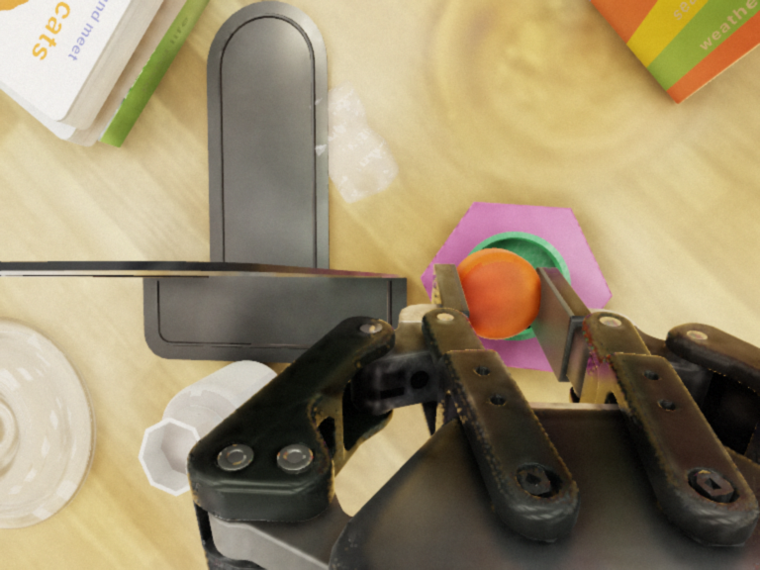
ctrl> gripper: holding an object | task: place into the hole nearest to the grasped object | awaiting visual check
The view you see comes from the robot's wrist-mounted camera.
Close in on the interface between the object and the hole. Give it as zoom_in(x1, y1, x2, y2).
zoom_in(380, 110, 650, 380)
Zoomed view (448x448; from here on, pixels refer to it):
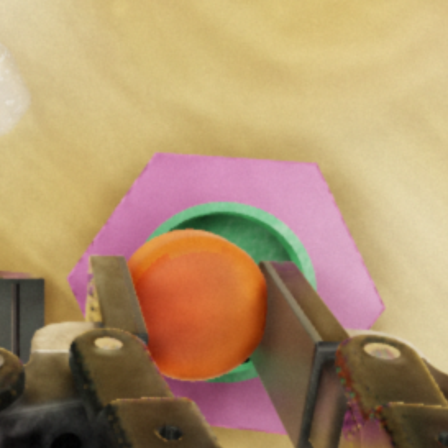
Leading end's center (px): (184, 298)
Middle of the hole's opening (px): (221, 292)
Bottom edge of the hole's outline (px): (220, 373)
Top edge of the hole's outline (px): (222, 211)
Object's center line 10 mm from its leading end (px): (195, 309)
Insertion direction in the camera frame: [0.17, -0.04, 0.98]
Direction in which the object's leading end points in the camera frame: [0.00, -0.22, 0.98]
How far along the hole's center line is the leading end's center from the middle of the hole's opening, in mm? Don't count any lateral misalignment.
Hard to tell from nearly end-on: roughly 0 to 13 mm. A side view would settle it.
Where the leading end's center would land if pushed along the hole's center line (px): (182, 296)
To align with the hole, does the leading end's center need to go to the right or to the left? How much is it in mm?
8.2 mm right
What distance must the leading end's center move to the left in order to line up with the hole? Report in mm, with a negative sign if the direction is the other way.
-8.2
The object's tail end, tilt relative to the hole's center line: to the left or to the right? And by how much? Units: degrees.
10° right
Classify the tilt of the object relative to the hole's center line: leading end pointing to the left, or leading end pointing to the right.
Left
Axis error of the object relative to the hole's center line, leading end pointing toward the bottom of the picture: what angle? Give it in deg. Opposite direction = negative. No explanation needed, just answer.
-10
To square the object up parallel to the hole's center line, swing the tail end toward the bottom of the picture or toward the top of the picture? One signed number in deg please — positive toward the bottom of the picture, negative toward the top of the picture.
-10
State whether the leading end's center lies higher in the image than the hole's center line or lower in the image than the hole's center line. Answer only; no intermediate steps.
Lower
